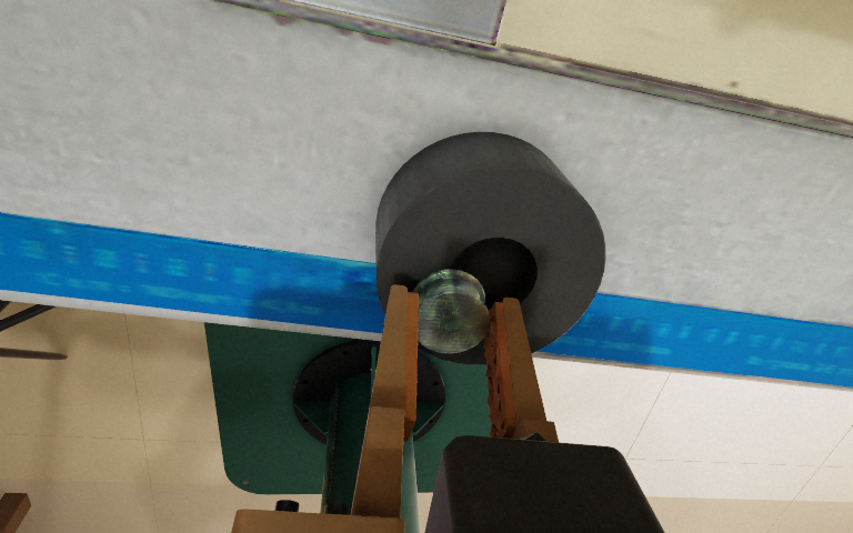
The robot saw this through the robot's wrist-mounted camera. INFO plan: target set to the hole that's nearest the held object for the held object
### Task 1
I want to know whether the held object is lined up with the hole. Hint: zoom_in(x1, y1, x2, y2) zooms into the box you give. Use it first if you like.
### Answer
zoom_in(300, 130, 610, 440)
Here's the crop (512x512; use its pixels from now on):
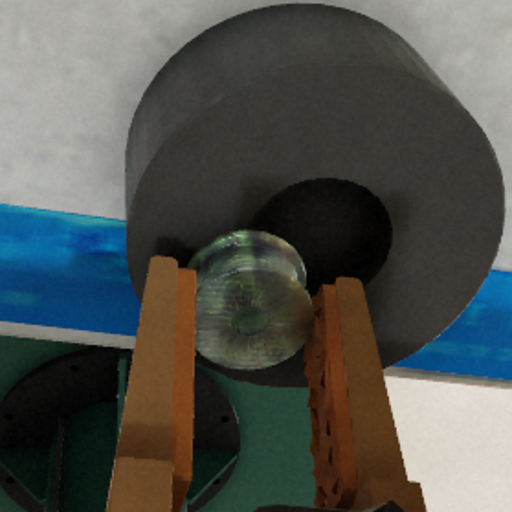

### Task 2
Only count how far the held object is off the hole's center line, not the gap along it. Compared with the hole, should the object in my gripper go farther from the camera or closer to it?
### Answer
It should go closer to the camera.

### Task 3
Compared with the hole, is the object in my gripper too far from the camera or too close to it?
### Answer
It's too far from the camera.

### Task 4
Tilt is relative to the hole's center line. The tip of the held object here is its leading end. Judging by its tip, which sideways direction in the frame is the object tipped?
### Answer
Right

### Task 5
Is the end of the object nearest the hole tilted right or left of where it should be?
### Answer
right

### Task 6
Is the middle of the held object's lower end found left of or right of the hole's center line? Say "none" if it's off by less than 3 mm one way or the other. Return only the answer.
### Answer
left

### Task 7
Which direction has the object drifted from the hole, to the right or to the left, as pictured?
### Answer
It has drifted to the left.
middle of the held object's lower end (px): (245, 280)
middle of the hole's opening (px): (318, 244)
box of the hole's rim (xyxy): [243, 177, 392, 305]
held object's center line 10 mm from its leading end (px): (249, 318)
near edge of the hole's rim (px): (301, 181)
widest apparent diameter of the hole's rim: 152 px
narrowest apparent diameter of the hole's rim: 124 px
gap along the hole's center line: 1.5 mm
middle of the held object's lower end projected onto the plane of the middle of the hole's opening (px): (243, 275)
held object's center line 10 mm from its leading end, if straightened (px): (252, 316)
